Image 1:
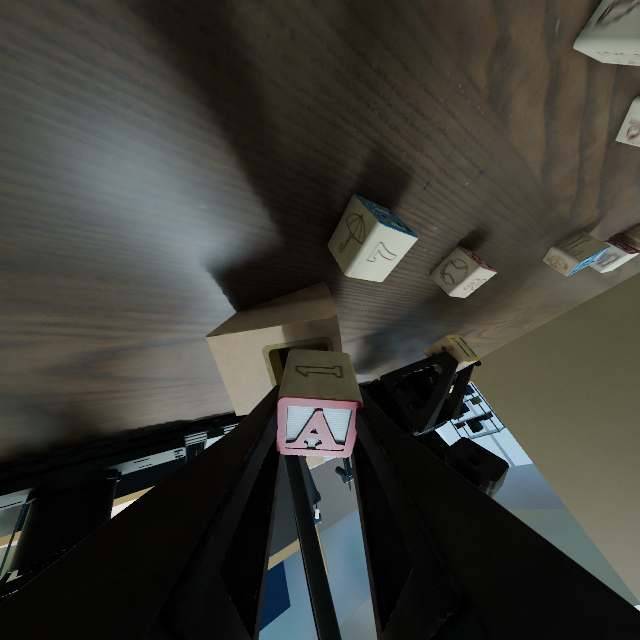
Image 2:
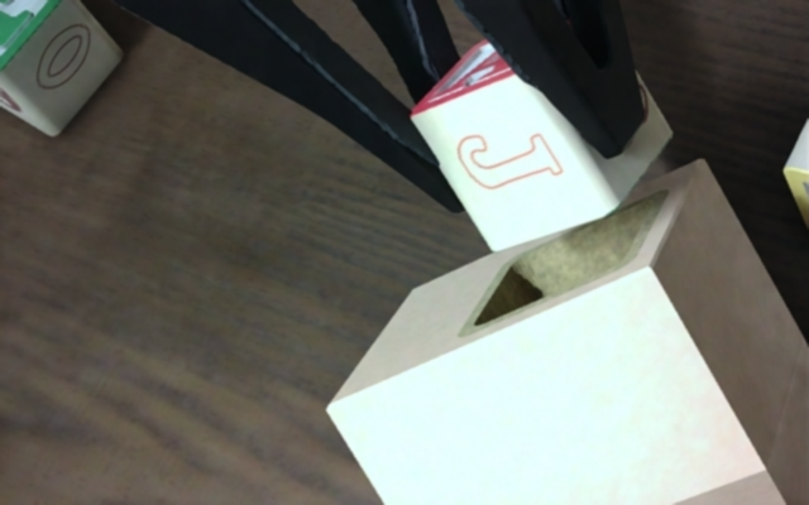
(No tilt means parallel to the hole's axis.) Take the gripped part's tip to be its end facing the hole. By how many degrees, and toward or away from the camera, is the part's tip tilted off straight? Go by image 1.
4.1 degrees, toward the camera.

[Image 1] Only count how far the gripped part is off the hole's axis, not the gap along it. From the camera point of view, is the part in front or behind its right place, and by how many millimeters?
In front, 5 mm

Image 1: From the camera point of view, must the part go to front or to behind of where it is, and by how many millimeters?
To behind, 5 mm

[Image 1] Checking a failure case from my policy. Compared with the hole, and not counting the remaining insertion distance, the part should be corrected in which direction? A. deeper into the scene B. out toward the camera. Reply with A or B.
A

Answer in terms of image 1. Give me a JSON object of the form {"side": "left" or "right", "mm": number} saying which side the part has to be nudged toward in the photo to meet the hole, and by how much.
{"side": "left", "mm": 8}

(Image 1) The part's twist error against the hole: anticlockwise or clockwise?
The twist error is clockwise.

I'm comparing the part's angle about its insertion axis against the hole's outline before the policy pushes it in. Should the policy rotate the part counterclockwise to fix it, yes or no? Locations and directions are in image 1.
Yes.

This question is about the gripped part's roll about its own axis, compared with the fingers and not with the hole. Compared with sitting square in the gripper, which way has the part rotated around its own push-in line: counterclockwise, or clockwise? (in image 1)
It has rotated clockwise, by 5.7 degrees.
